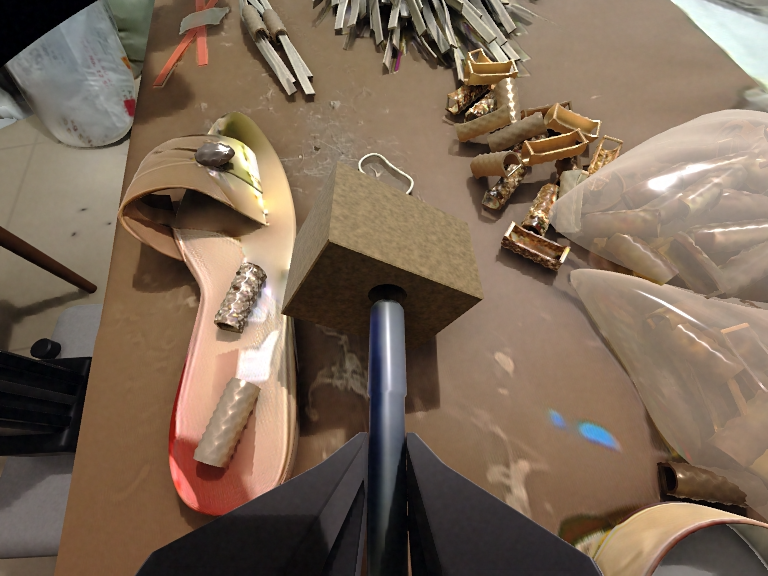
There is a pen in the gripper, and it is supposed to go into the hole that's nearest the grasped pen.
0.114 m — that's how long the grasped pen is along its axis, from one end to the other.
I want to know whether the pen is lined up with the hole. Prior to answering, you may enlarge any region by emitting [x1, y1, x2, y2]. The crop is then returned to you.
[310, 250, 500, 440]
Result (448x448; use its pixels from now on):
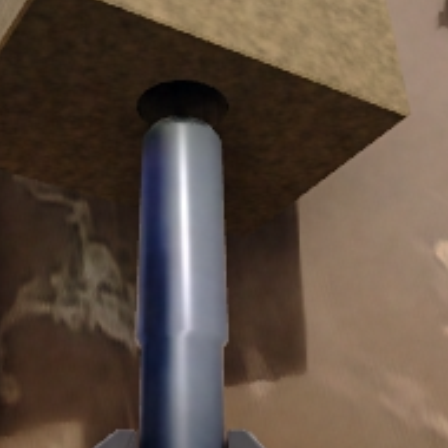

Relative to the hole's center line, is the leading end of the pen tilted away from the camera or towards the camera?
Towards

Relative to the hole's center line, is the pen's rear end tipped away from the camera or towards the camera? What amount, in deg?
6° away

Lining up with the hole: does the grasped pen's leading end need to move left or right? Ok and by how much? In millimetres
0 mm

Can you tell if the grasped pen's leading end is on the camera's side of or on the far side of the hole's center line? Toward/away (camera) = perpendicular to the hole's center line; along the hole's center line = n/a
Far side

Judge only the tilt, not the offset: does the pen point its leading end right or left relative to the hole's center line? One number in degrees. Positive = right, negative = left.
1

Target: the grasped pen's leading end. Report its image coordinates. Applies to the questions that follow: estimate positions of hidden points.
x=181, y=130

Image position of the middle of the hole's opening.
x=182, y=108

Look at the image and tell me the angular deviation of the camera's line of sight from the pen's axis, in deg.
61

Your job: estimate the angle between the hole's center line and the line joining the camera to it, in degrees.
53

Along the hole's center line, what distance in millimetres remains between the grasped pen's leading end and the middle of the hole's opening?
2 mm

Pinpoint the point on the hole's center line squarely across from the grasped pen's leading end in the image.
x=182, y=116

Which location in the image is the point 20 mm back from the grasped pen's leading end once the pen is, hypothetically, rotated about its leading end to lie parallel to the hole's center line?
x=184, y=239

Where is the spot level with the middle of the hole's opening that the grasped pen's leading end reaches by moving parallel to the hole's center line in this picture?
x=181, y=121
